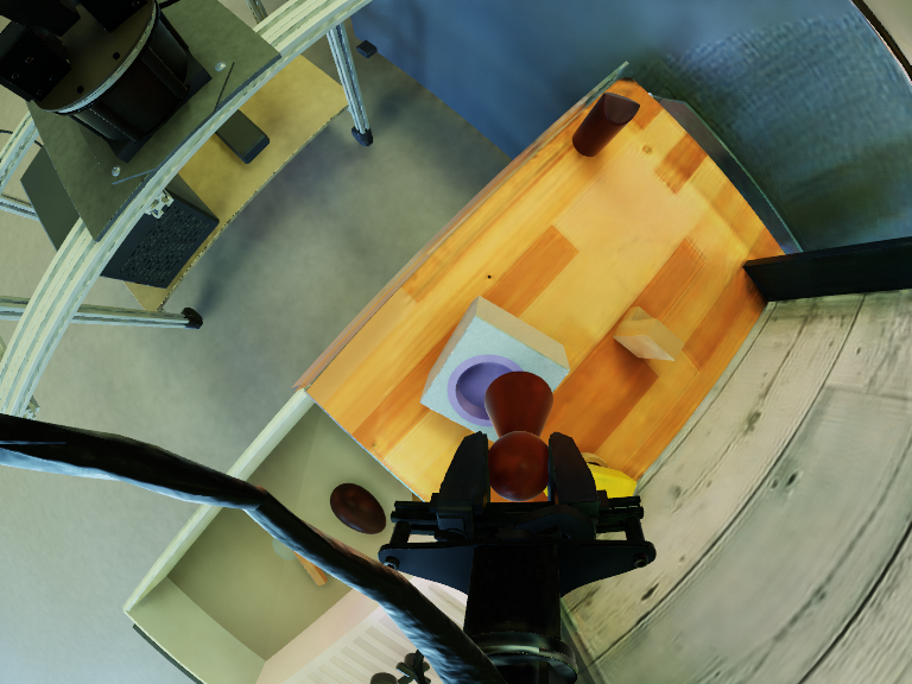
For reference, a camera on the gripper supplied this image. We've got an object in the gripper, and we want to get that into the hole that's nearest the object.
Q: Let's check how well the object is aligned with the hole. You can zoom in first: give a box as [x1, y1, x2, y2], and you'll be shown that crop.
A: [400, 290, 670, 560]
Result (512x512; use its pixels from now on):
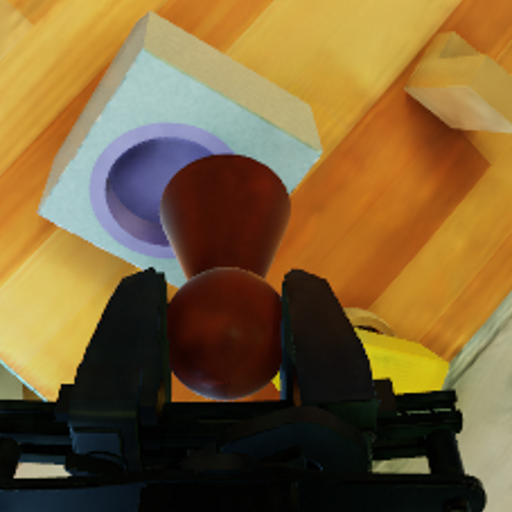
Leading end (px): (225, 209)
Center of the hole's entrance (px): (168, 193)
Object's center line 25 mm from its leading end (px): (225, 258)
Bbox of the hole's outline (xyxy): [104, 137, 232, 246]
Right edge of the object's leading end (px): (290, 210)
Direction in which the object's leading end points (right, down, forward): [0.12, -0.41, 0.90]
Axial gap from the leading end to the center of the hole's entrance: 21.9 mm
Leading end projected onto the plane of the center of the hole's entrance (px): (223, 173)

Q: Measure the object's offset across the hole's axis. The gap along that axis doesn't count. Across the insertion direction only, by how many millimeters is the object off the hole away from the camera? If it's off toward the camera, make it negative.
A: -8.0 mm

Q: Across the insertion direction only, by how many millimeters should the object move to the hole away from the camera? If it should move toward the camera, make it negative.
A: +8.0 mm
